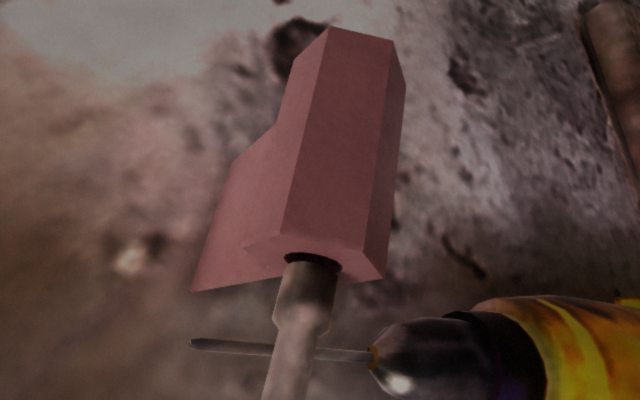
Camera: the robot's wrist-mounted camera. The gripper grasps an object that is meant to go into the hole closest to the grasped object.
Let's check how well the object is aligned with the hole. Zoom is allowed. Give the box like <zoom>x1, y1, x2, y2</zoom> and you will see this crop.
<zoom>160, 170, 390, 400</zoom>
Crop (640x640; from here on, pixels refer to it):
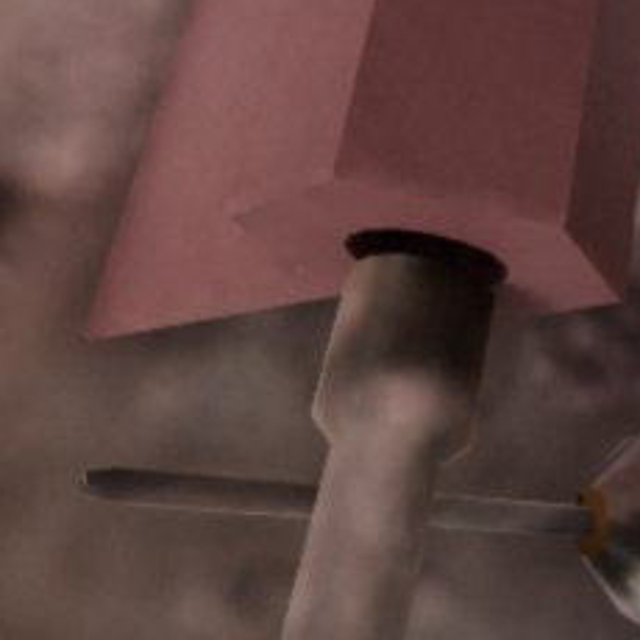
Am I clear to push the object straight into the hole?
Not yet. Tilt the object's rear end 9° to the far side, pivoting on its leading end. Shift the object 4.6 mm to the near side. Then slide it straight in.
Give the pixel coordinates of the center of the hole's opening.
(426, 259)
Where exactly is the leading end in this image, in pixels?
(422, 290)
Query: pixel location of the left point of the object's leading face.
(347, 274)
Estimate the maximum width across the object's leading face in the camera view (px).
150 px
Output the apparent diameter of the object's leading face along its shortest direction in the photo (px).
63 px
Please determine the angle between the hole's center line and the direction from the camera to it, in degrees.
73°
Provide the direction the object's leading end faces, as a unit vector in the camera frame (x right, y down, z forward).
[0.19, -0.80, 0.57]
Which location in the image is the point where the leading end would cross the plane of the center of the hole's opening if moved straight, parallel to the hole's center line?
(424, 277)
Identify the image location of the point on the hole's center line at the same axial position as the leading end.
(423, 273)
